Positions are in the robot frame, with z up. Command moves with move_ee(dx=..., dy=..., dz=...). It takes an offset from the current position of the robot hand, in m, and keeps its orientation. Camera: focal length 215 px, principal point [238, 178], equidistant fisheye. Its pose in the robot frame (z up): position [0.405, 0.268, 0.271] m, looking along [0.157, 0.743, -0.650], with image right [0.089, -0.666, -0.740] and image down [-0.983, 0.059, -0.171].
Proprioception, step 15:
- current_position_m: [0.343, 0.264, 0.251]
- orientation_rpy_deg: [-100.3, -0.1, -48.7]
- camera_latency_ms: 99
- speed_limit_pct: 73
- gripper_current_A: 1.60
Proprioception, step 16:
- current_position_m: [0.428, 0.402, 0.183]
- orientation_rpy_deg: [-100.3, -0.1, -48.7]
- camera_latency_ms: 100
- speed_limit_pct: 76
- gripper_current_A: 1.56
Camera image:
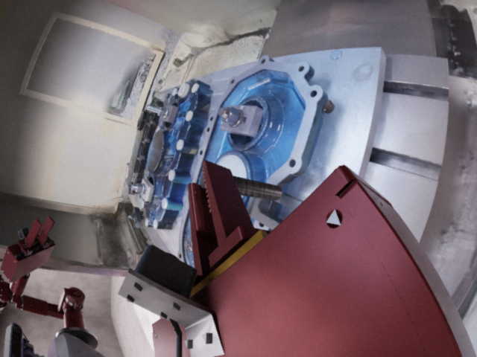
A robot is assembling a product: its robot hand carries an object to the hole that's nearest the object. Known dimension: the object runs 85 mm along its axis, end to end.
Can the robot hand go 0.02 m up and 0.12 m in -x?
move_ee(dx=-0.120, dy=0.000, dz=0.020)

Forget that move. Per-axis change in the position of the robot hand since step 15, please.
[0.085, 0.138, -0.068]
